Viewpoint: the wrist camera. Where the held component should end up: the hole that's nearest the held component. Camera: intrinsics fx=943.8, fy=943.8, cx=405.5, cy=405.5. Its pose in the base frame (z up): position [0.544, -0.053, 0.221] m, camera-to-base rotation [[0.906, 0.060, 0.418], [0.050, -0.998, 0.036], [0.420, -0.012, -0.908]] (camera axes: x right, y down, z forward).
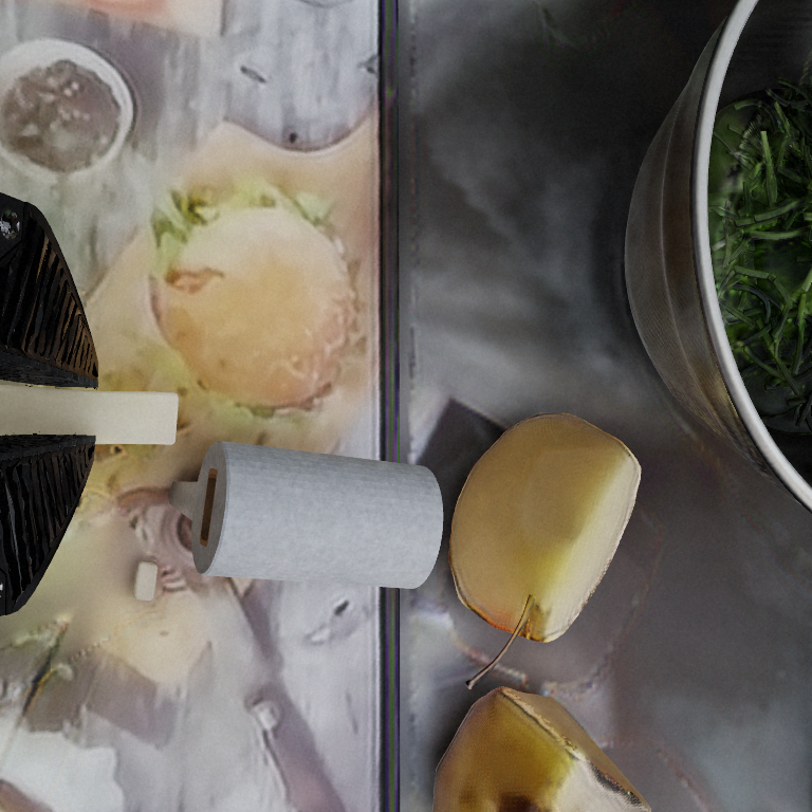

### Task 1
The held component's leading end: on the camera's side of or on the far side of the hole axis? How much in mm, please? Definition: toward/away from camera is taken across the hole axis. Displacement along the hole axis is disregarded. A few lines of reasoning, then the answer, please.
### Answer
Leading end at (177,418), hole at (208,507)
Gap along the axis ≈ 9.0 mm
Pushed straight in, it lands at (216,424)
Its miss has a component of 2.2 px away from the camera
Scale that way ≈ 1.06 px/mm
Offset = 2.2 / 1.06 = 2.1 mm
Answer: 2.1 mm to the far side
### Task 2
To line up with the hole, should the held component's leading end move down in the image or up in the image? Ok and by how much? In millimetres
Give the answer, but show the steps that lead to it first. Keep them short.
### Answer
Leading end at (177,418), hole at (208,507)
Gap along the axis ≈ 9.0 mm
Pushed straight in, it lands at (216,424)
Its miss has a component of 83.4 px up in the image
Scale that way ≈ 4.49 px/mm
Offset = 83.4 / 4.49 = 18.6 mm
Answer: 18.6 mm down
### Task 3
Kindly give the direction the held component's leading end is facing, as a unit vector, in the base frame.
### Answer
[1.00, 0.02, 0.04]
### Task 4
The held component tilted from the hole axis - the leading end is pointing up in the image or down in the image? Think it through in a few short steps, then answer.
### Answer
Leading end at (177,418)
30 mm back along its center line: (31,413)
If it were straight, that would be at (32,399)
The difference has a component of 13.7 px down in the image
At about 4.79 px/mm, that's 13.7 / 4.79 = 2.9 mm
Its tail end leans asin(2.9 / 30) = 6° that way, so its leading end points up in the image
Answer: up
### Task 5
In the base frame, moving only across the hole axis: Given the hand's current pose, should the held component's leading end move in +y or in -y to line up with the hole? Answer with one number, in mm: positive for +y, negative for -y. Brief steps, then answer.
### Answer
Move down in the image ≈ 18.6 mm, along [-0.08, -1.00, 0.02]
Move away from the camera ≈ -2.0 mm, along [0.00, -0.02, -1.00]
y: 18.6 × -1.0 + -2.0 × -0.02 = -18.6 mm
Answer: -18.6
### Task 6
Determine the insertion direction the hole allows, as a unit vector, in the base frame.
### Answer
[1.00, -0.08, 0.00]
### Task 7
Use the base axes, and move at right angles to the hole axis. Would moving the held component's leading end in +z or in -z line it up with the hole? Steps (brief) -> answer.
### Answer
Move down in the image ≈ 18.6 mm, along [-0.08, -1.00, 0.02]
Move away from the camera ≈ -2.0 mm, along [0.00, -0.02, -1.00]
z: 18.6 × 0.02 + -2.0 × -1.0 = 2.4 mm
Answer: +z
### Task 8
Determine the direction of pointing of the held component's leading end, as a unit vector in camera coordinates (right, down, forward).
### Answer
[0.92, 0.04, 0.38]
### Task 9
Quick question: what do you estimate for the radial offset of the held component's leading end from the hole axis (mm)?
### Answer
18.7
